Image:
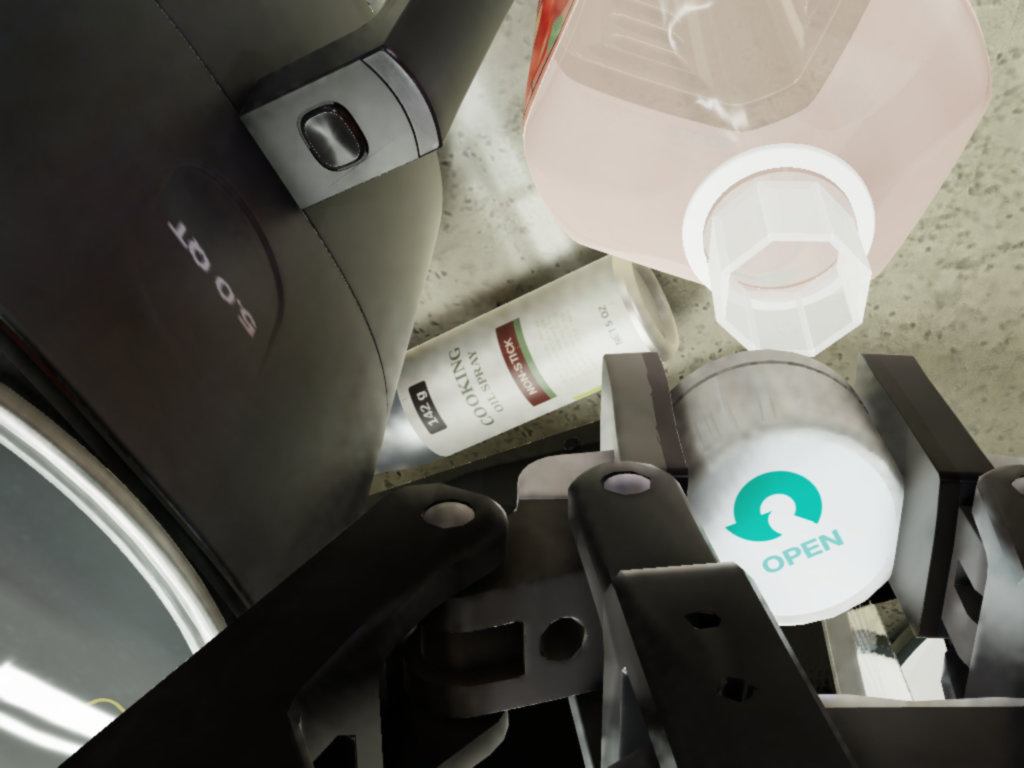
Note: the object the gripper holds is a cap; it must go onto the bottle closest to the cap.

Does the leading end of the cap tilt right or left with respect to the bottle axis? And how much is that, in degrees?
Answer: Left, 4°

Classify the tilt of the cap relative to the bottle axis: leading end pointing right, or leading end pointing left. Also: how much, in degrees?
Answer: Left, 4°

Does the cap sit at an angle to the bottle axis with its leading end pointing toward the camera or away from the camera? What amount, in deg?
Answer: Away, 12°

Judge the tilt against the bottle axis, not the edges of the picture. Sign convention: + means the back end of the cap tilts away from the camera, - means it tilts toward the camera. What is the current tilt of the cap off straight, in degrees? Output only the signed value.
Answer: -12

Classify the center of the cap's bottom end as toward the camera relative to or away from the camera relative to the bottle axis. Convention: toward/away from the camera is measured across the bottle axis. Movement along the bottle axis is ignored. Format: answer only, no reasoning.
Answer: Away

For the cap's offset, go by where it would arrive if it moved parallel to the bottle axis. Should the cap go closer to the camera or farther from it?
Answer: Closer

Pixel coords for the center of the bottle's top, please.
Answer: (792, 297)

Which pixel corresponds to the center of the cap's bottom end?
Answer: (757, 452)

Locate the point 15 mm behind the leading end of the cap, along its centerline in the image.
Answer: (776, 507)

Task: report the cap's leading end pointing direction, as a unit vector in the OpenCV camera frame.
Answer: [0.03, -0.42, 0.91]

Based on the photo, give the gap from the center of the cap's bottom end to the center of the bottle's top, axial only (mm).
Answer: 34.1 mm

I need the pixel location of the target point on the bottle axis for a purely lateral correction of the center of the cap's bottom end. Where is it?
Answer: (827, 433)

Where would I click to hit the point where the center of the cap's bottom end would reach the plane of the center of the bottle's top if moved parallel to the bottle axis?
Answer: (733, 315)

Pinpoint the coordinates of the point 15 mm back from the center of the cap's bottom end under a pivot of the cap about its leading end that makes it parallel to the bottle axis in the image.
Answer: (771, 527)
